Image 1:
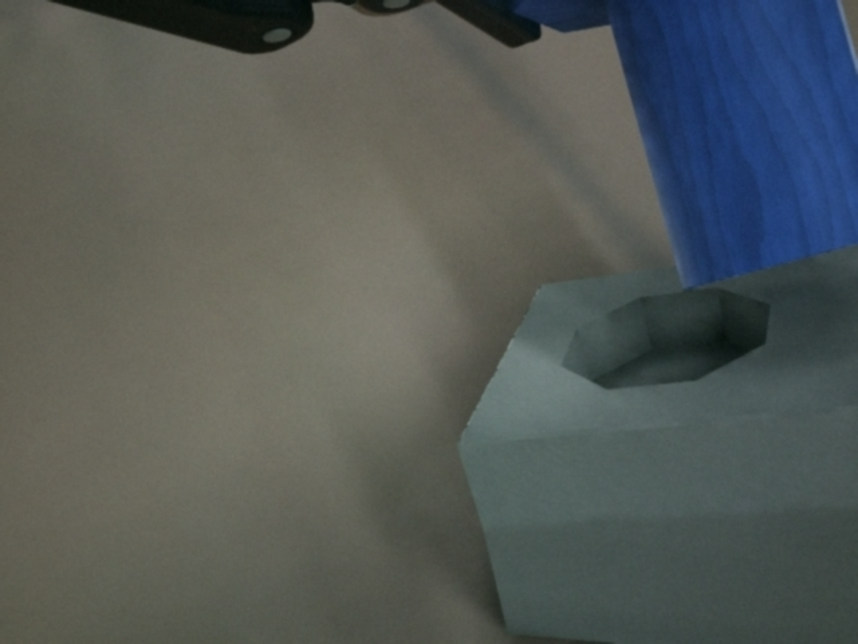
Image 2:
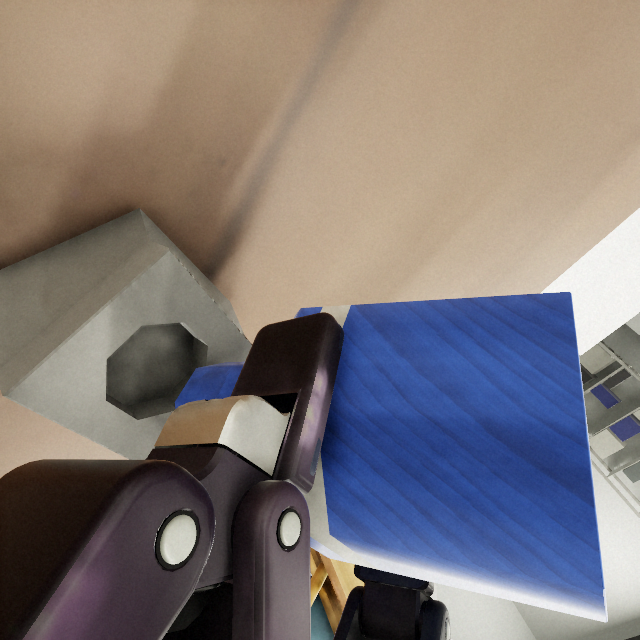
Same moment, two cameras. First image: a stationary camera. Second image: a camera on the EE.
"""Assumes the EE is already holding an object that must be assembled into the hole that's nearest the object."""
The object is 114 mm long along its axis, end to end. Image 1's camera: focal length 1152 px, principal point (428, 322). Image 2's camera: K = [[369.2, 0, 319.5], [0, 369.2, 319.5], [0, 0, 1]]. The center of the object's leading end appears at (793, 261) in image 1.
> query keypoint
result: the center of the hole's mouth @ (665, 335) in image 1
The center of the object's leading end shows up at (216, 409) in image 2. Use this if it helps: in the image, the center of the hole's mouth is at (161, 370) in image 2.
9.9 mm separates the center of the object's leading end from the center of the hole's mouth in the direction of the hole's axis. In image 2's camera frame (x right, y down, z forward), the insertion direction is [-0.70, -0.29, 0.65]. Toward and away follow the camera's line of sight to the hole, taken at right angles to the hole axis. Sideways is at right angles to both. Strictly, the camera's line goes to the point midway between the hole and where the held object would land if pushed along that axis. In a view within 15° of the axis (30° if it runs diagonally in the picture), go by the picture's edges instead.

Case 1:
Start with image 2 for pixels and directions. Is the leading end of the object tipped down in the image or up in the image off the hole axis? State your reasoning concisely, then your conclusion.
Leading end at (216, 409)
50 mm back along its center line: (326, 417)
If it were straight, that would be at (305, 487)
The difference has a component of 65.9 px up in the image
At about 3.5 px/mm, that's 65.9 / 3.5 = 18.8 mm
Its back end leans asin(18.8 / 50) = 22° that way, so its leading end points down in the image
So: down
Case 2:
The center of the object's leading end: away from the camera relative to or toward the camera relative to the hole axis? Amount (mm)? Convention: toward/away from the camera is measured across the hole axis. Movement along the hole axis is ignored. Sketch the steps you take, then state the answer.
Image 2: leading end at (216, 409), hole at (161, 370)
Image 1: leading end at (793, 261), hole at (665, 335)
Let g be the gap along the axis, d the offset away from image 2's camera, and s the offset downward in image 2
s ≈ -2.5 mm
In image 2 it looks 24.4 mm out along the axis: 0.55 g + 0.83 d + 0.01 s = 24.4
In image 1 it looks 7.4 mm out along the axis: 0.9 g - 0.11 d - 0.42 s = 7.4
Solving: g = 9.9 mm, d = 22.9 mm
So: 22.9 mm away
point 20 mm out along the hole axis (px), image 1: (640, 229)
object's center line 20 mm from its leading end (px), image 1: (760, 143)
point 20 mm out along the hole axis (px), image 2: (187, 395)
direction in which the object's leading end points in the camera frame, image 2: [-0.82, 0.09, 0.56]
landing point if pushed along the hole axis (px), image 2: (203, 398)
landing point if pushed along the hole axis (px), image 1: (803, 314)
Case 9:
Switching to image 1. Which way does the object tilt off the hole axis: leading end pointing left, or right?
right
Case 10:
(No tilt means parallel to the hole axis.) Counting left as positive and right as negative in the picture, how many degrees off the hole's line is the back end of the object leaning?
4°
